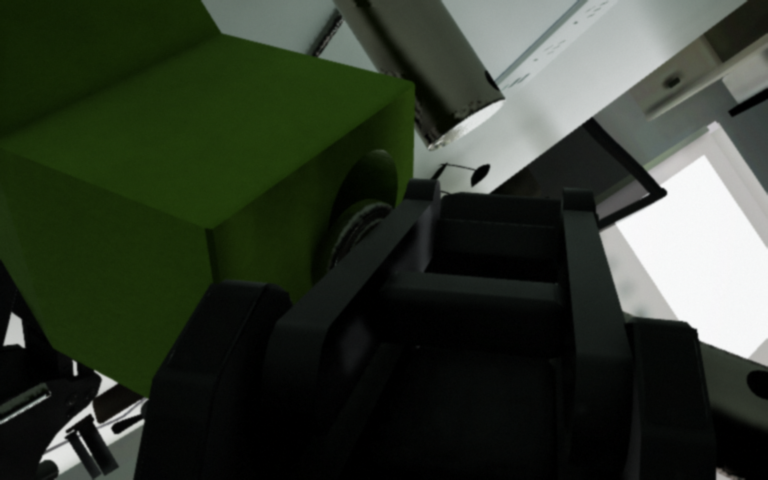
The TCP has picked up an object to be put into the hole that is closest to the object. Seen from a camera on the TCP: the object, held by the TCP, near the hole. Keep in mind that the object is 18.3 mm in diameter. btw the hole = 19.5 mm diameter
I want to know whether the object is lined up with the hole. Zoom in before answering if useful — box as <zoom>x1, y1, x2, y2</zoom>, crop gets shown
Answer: <zoom>190, 80, 570, 460</zoom>
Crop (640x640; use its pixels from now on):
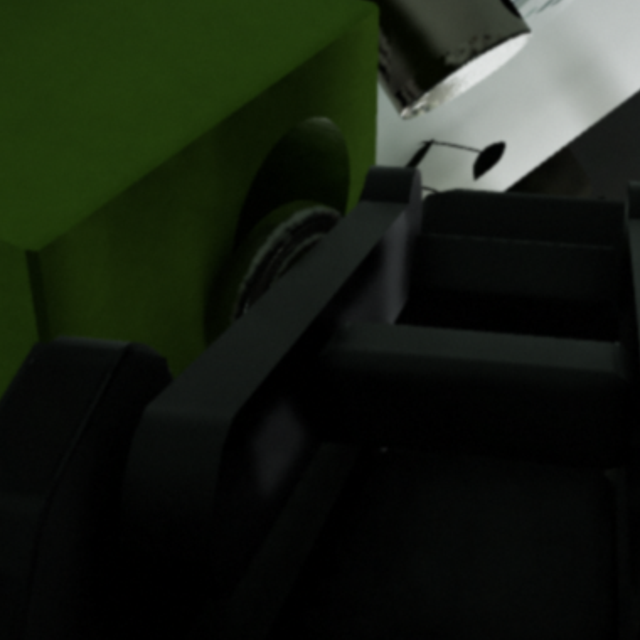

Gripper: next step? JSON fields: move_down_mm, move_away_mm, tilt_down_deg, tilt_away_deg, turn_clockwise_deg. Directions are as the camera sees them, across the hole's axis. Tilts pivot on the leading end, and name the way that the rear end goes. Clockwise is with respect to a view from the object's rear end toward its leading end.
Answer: {"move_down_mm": -6.8, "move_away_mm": 1.1, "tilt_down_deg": -2, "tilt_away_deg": 4, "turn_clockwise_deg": 0}

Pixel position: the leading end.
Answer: (271, 295)

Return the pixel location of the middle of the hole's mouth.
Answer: (293, 222)

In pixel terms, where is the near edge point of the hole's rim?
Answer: (243, 201)

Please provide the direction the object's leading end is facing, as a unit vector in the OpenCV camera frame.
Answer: [-0.81, -0.32, 0.50]

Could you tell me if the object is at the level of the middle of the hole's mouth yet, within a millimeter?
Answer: yes

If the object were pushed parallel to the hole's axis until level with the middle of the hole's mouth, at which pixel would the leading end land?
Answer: (263, 292)
